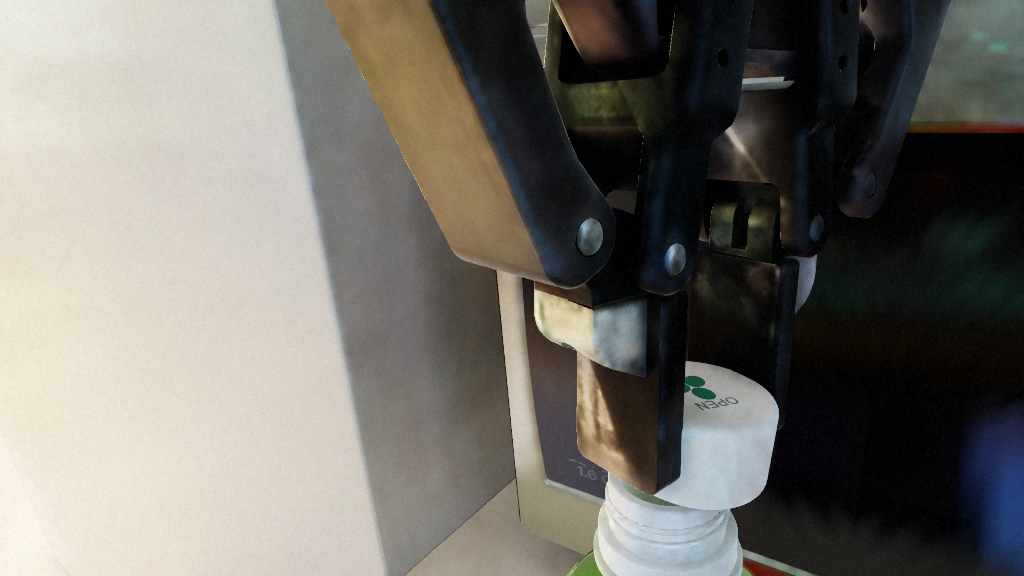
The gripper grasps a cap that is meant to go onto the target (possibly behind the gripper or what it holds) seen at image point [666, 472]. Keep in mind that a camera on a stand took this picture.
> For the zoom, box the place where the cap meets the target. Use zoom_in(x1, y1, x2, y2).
zoom_in(530, 260, 840, 570)
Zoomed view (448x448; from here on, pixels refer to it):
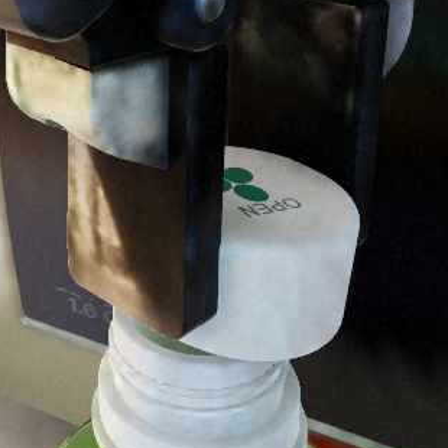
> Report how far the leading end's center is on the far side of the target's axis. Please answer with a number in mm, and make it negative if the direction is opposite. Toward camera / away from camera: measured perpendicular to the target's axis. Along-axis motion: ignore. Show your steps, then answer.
Leading end at (230, 296), target at (197, 307)
Gap along the axis ≈ 3.5 mm
Pushed straight on, it lands at (230, 316)
Its miss has a component of 6.5 px nearer to the camera
Scale that way ≈ 4.26 px/mm
Offset = 6.5 / 4.26 = 1.5 mm
Answer: -1.5
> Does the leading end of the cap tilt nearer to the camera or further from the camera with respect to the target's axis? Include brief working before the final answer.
Leading end at (230, 296)
10 mm back along its center line: (239, 236)
If it were straight, that would be at (231, 237)
The difference has a component of 1.7 px further from the camera
At about 3.94 px/mm, that's 1.7 / 3.94 = 0.4 mm
Its top leans asin(0.4 / 10) = 2° that way, so its leading end points nearer to the camera
Answer: nearer
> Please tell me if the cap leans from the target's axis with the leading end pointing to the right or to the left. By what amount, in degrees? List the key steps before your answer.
Leading end at (230, 296)
10 mm back along its center line: (239, 236)
If it were straight, that would be at (231, 237)
The difference has a component of 8.0 px to the right
At about 7.4 px/mm, that's 8.0 / 7.4 = 1.1 mm
Its top leans asin(1.1 / 10) = 6° that way, so its leading end points to the left
Answer: left, 6°
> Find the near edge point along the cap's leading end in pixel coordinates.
(232, 363)
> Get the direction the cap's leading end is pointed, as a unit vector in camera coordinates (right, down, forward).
[-0.03, 0.94, 0.34]
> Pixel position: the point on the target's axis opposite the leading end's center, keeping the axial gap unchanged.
(197, 287)
